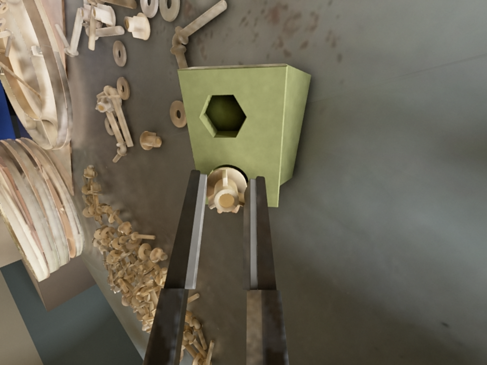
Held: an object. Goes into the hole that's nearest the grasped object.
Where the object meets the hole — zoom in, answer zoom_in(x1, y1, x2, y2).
zoom_in(180, 120, 280, 220)
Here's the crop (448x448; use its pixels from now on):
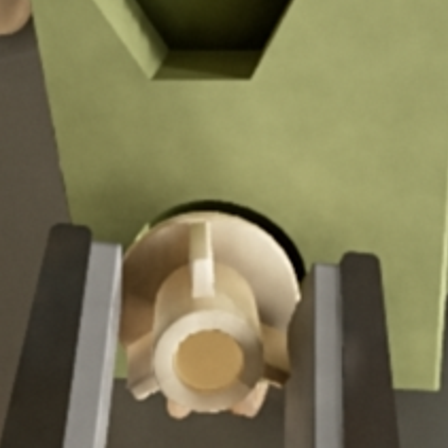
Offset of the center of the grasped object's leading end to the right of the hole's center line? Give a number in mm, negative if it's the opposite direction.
-0.8
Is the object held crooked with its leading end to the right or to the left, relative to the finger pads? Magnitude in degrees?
0 deg
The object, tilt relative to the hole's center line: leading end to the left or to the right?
Left
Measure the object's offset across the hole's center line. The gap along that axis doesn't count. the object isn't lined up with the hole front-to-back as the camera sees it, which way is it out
forward, toward the camera
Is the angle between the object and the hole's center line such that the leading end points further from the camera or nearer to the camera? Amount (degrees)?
Further, 15 deg
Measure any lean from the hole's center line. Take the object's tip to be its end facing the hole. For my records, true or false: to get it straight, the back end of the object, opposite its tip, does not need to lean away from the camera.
False
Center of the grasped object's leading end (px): (205, 300)
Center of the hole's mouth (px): (218, 280)
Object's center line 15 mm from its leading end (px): (207, 349)
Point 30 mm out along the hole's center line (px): (172, 425)
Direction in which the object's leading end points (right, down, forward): [-0.10, -0.35, 0.93]
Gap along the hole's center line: 8.7 mm
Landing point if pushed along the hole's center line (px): (216, 265)
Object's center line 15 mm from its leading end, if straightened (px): (181, 372)
